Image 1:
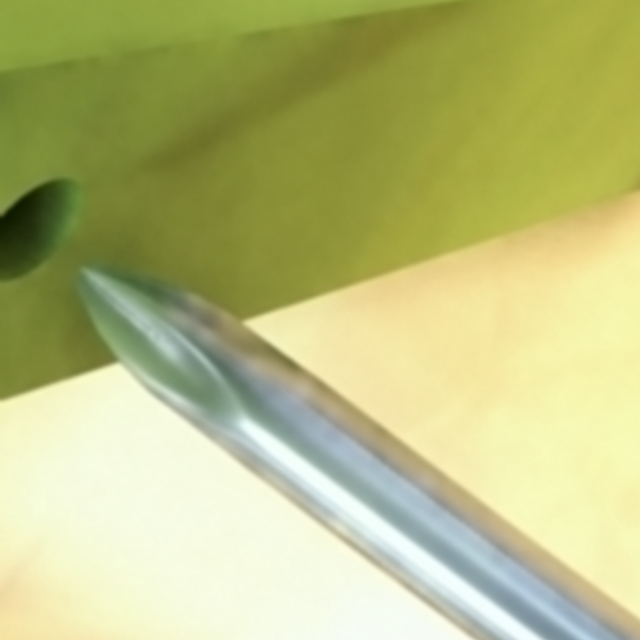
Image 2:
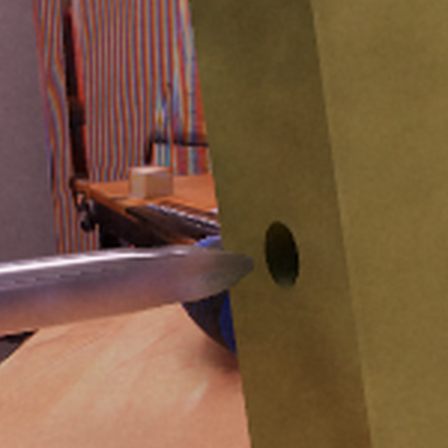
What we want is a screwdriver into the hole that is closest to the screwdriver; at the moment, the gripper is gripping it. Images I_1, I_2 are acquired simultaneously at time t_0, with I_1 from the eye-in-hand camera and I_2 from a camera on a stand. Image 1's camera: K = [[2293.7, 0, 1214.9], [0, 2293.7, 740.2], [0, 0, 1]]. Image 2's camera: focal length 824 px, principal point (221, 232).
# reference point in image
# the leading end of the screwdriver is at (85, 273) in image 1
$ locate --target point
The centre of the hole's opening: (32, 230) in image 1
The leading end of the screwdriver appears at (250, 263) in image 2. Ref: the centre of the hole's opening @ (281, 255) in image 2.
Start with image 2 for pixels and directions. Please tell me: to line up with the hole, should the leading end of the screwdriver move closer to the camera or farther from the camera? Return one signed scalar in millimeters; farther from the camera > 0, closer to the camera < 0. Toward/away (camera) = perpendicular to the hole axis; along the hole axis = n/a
-0.2
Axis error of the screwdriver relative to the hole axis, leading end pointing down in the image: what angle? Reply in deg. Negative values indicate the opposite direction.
1.2
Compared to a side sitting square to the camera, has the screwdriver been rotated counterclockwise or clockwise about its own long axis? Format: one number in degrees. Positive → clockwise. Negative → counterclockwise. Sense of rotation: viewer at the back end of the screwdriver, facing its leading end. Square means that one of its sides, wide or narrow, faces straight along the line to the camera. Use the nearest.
11.8
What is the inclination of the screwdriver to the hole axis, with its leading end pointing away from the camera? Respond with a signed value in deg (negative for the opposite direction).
3.8
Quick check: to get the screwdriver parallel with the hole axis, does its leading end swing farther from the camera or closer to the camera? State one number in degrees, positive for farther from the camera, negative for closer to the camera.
-3.8
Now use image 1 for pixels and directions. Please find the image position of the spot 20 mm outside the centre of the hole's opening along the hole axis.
(329, 473)
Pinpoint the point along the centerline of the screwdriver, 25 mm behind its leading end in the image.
(459, 556)
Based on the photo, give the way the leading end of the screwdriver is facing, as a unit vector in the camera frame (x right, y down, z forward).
[-0.80, -0.60, 0.01]
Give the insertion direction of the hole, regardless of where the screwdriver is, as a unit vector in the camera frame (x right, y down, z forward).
[-0.77, -0.64, -0.04]
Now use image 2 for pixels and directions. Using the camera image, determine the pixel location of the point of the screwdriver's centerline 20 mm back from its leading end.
(53, 291)
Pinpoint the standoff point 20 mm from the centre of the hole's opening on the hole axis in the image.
(87, 288)
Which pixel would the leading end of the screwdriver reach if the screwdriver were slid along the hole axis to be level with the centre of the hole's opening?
(280, 258)
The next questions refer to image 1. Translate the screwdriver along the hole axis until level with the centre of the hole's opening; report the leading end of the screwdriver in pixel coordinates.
(35, 232)
